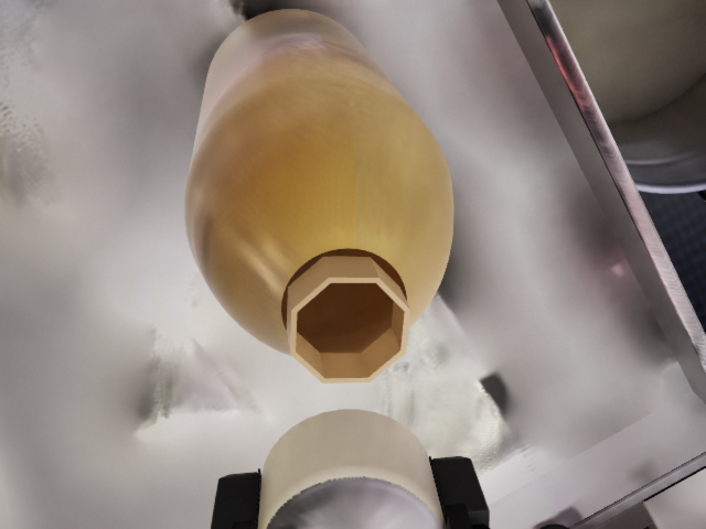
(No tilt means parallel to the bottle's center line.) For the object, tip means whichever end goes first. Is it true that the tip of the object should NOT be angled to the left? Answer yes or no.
no
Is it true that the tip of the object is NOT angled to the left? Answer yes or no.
yes
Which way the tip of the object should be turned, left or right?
It should be turned to the left.
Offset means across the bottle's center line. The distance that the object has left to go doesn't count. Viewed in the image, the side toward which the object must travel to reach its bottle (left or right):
Right
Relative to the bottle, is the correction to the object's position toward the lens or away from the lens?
Toward the lens
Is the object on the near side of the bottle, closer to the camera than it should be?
No
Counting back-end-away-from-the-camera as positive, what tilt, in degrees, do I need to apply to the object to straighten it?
5 degrees
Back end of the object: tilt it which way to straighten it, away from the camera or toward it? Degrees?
Away from the camera, 5°
